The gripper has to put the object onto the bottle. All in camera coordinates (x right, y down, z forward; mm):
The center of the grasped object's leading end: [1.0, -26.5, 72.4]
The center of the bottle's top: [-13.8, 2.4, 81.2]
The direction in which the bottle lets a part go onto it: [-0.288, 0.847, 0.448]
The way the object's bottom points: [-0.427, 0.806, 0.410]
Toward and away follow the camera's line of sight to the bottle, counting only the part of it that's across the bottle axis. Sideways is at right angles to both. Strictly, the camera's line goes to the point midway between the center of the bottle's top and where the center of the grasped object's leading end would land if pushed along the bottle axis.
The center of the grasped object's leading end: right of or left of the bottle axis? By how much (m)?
Right, 0.0056 m
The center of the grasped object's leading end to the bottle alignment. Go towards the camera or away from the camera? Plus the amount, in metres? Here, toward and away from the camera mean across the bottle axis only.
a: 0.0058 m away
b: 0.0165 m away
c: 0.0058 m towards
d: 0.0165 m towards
c
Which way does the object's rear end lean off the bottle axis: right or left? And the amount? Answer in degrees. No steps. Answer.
Right, 9°
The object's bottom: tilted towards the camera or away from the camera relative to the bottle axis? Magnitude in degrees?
Towards, 1°
